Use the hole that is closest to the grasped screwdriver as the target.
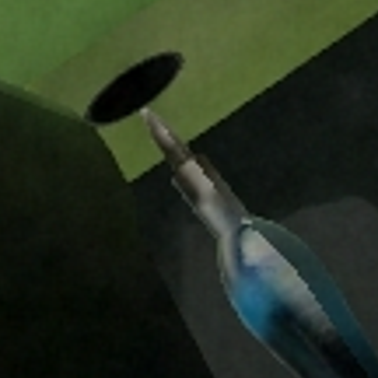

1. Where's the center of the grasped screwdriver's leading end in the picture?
[143, 109]

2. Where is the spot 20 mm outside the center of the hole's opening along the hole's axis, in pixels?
[205, 191]

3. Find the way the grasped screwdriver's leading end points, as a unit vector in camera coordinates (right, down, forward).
[-0.59, -0.74, 0.31]

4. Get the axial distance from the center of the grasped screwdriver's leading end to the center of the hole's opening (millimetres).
4 mm

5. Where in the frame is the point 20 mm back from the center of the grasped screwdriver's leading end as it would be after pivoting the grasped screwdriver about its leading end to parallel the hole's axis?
[216, 213]

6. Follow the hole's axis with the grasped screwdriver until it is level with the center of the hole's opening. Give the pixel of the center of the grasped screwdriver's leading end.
[129, 88]

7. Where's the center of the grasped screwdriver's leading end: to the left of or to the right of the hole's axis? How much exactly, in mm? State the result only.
left, 1 mm

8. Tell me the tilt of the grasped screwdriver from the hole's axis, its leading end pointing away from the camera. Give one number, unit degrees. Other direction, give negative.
-5

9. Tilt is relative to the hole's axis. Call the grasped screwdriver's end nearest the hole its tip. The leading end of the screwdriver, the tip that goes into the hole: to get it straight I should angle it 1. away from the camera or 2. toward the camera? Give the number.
1

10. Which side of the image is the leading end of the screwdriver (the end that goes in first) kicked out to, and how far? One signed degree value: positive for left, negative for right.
2°

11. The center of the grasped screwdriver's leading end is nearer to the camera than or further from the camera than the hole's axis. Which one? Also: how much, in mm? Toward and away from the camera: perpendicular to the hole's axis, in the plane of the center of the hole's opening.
nearer, 2 mm

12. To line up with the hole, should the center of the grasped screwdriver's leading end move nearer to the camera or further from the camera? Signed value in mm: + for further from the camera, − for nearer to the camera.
2
